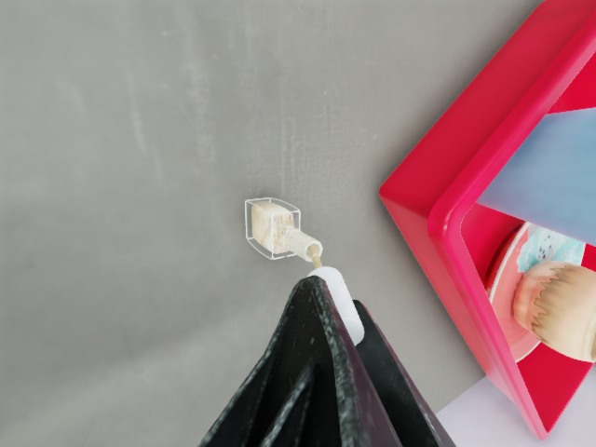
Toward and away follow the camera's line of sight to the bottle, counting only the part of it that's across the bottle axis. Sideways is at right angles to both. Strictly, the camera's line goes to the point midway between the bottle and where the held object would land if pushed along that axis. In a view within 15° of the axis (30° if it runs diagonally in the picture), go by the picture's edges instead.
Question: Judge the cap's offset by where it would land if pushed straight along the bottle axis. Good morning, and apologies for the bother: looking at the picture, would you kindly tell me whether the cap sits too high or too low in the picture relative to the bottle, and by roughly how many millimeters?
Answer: Too high, by 1.7 mm
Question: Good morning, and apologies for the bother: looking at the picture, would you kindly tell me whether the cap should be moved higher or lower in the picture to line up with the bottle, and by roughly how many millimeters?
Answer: Lower, by 1.7 mm
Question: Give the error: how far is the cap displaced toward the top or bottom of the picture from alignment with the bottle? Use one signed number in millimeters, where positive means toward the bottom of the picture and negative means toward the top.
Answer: -1.7 mm
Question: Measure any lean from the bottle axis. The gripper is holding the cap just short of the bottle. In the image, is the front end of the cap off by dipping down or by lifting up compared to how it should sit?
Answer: up
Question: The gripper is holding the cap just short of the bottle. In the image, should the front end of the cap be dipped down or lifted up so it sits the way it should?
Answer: down
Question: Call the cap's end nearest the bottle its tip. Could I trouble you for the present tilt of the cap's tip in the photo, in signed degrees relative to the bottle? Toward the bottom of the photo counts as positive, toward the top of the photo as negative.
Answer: -21°
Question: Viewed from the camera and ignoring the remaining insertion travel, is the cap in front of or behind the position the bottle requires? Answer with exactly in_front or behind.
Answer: in_front
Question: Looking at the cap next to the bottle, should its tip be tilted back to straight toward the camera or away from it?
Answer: Its tip should be tilted back toward the camera.
